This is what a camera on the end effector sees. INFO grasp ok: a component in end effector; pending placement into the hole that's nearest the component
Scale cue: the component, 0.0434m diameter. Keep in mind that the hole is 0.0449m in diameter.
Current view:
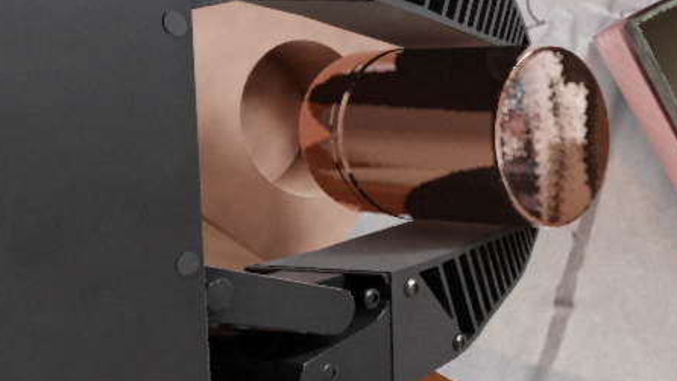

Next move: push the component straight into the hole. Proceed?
No. Swing the component's tail end 11.1° further from the camera, pivoting on its leading end. Move the component 3 mm toward the top of the picture and 14 mm further from the camera. Then push it straight in.
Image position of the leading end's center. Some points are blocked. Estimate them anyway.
(378, 134)
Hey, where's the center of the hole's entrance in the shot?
(313, 119)
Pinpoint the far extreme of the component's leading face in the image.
(443, 135)
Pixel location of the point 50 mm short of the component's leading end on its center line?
(536, 137)
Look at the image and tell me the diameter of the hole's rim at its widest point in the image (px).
157 px
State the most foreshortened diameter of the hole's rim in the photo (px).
130 px
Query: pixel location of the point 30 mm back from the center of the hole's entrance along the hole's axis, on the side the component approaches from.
(407, 123)
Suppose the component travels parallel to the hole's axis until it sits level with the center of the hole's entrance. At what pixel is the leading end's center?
(270, 129)
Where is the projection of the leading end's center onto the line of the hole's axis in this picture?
(414, 123)
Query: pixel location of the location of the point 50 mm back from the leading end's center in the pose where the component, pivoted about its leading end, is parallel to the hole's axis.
(558, 141)
